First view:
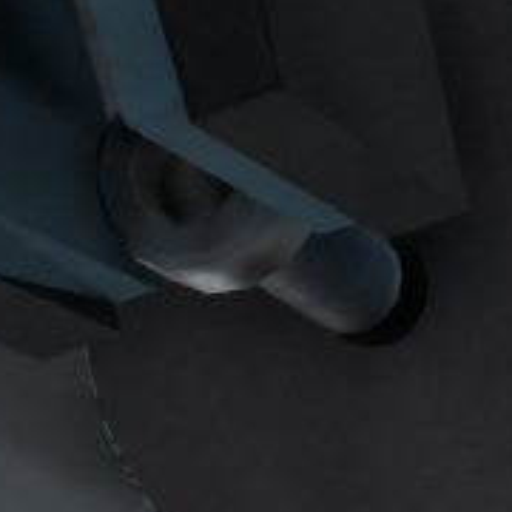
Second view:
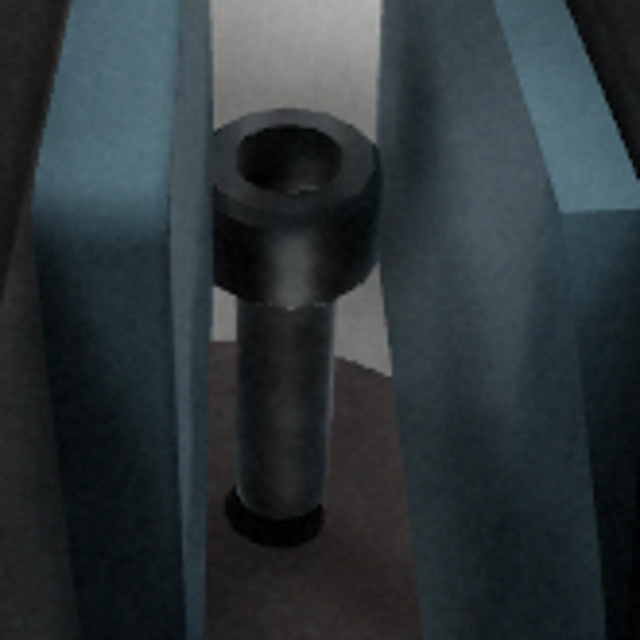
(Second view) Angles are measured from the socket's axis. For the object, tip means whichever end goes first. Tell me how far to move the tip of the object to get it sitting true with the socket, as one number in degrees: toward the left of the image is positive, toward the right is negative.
8°
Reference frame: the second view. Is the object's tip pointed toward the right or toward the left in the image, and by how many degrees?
Toward the right, 8°
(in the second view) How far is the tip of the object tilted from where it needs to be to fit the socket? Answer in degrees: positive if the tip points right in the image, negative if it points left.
+8°
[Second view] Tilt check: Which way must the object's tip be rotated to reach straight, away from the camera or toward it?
The tip must be rotated 8° toward the camera.
